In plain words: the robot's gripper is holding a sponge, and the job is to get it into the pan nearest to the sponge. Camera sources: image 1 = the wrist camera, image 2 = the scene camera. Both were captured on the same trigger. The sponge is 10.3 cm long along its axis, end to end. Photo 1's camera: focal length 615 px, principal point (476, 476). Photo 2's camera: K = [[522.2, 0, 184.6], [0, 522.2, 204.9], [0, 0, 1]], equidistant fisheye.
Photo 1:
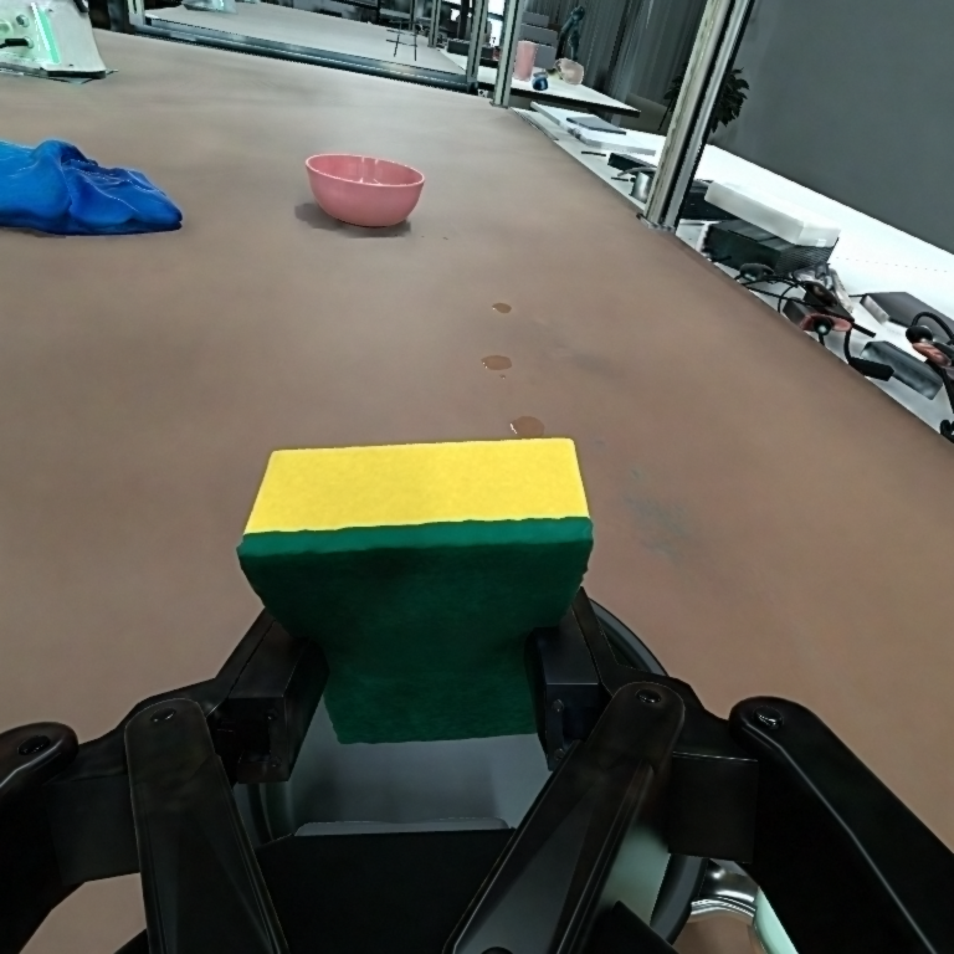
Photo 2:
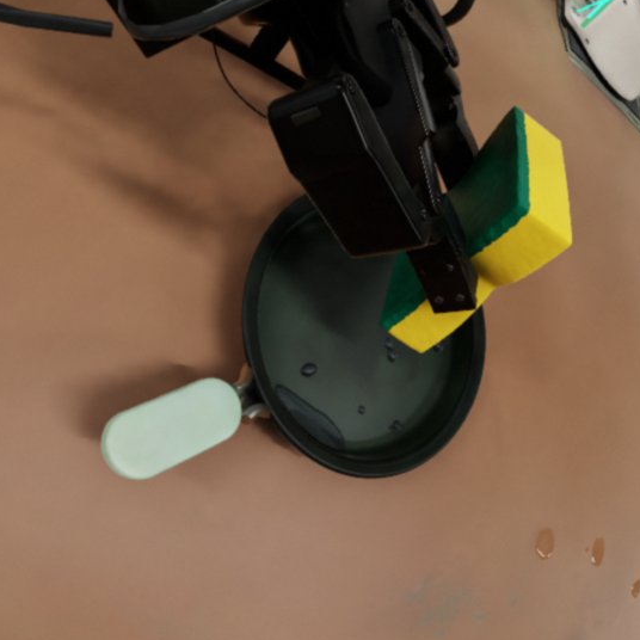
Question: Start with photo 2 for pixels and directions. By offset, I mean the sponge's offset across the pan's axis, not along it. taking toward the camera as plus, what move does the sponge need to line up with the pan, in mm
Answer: +12 mm
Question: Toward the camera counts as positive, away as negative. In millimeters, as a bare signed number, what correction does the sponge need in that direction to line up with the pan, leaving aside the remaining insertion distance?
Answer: 12
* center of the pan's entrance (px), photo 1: (481, 723)
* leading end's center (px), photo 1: (434, 698)
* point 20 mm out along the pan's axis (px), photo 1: (491, 690)
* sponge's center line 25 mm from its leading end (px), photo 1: (428, 662)
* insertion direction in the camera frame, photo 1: [-0.17, 0.78, 0.60]
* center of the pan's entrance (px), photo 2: (384, 324)
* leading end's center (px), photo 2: (412, 284)
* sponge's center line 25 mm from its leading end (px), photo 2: (440, 260)
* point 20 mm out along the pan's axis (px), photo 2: (407, 317)
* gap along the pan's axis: 19 mm
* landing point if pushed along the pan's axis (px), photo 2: (391, 292)
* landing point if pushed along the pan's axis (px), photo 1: (427, 729)
